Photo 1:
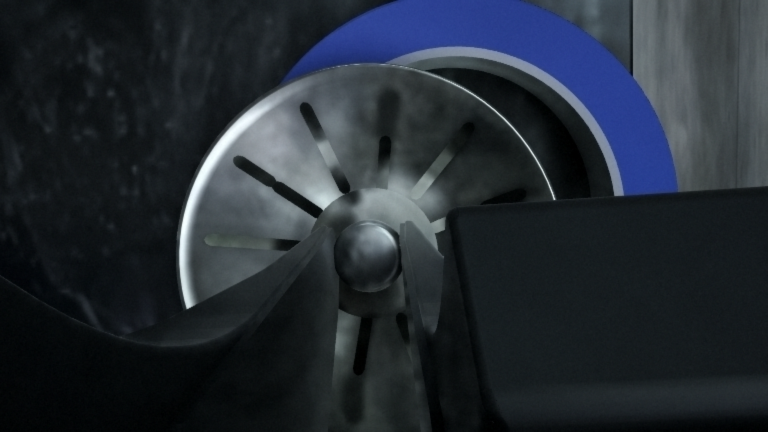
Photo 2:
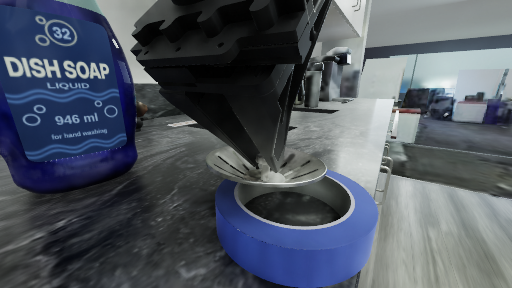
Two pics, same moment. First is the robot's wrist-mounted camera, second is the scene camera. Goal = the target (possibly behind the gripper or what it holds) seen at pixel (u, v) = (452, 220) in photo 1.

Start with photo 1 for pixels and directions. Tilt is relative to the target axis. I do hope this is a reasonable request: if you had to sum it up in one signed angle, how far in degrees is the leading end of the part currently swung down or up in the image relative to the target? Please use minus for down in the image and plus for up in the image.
-4°
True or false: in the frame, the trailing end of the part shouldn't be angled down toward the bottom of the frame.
False
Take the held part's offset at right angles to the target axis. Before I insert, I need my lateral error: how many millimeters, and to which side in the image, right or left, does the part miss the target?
19.0 mm, left
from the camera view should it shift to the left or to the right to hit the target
to the right
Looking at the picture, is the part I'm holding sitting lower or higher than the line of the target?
lower
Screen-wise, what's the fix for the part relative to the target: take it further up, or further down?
Take it further up on the screen.
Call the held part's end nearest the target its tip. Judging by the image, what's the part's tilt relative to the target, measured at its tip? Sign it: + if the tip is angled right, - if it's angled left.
-2°
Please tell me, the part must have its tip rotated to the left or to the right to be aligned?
To the right.
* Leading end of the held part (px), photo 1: (372, 251)
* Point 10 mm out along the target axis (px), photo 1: (454, 225)
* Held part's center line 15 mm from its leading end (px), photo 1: (368, 258)
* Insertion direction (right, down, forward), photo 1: [0.06, -0.11, 0.99]
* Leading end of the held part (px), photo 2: (264, 179)
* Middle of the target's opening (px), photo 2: (291, 189)
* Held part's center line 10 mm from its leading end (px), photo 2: (265, 166)
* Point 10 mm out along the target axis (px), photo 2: (292, 176)
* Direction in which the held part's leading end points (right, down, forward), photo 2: [-0.06, 0.97, 0.24]
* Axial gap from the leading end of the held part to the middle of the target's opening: 5.0 mm
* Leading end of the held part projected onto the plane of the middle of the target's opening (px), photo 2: (263, 185)
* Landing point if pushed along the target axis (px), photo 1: (374, 248)
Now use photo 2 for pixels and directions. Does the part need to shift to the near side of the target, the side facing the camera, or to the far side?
near
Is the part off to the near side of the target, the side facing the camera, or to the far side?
far
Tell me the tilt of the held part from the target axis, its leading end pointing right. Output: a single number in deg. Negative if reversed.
-3
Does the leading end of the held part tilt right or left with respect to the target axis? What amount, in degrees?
Left, 3 degrees
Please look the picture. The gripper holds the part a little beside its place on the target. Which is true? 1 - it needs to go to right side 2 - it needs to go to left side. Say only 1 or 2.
1
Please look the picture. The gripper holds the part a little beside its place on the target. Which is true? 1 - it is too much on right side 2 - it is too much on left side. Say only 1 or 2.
2
